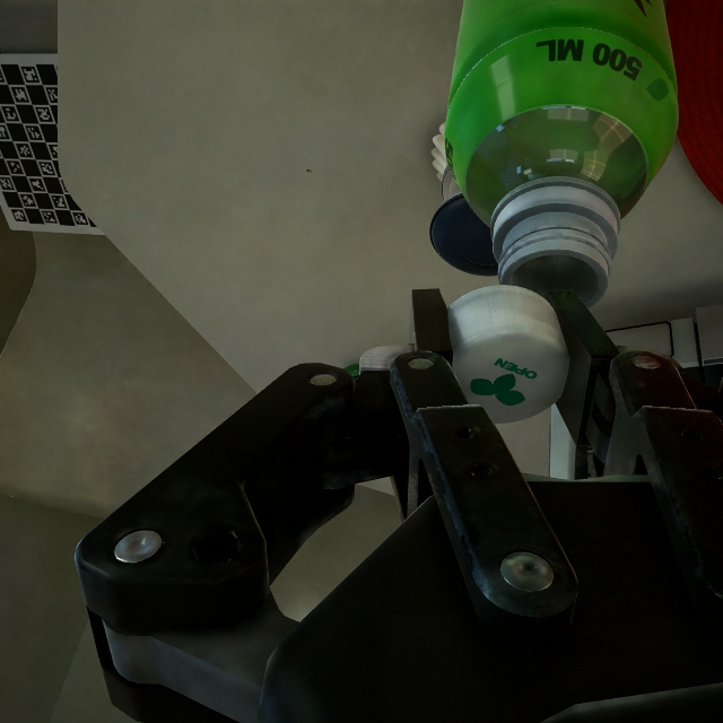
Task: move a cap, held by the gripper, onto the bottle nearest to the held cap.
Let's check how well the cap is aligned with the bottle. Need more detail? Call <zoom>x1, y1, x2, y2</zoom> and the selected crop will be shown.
<zoom>310, 100, 720, 510</zoom>
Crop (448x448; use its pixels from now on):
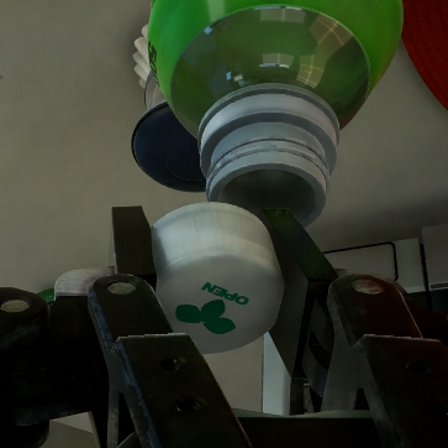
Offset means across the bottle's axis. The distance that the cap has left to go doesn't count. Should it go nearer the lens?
Yes
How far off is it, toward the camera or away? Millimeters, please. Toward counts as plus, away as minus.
-3.2 mm
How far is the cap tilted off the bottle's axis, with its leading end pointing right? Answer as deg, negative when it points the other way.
-11
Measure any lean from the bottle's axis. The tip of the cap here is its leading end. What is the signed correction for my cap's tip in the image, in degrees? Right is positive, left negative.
11°
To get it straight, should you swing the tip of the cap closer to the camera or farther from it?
closer
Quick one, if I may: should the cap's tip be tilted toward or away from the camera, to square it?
Toward
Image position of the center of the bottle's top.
(266, 202)
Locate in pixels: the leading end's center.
(202, 254)
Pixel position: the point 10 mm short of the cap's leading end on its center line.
(209, 284)
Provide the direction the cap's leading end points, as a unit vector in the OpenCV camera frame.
[0.01, -0.67, 0.74]
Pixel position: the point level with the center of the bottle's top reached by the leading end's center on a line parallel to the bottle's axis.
(205, 210)
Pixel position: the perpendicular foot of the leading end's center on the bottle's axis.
(265, 247)
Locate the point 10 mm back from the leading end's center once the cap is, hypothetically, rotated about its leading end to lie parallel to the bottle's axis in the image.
(199, 291)
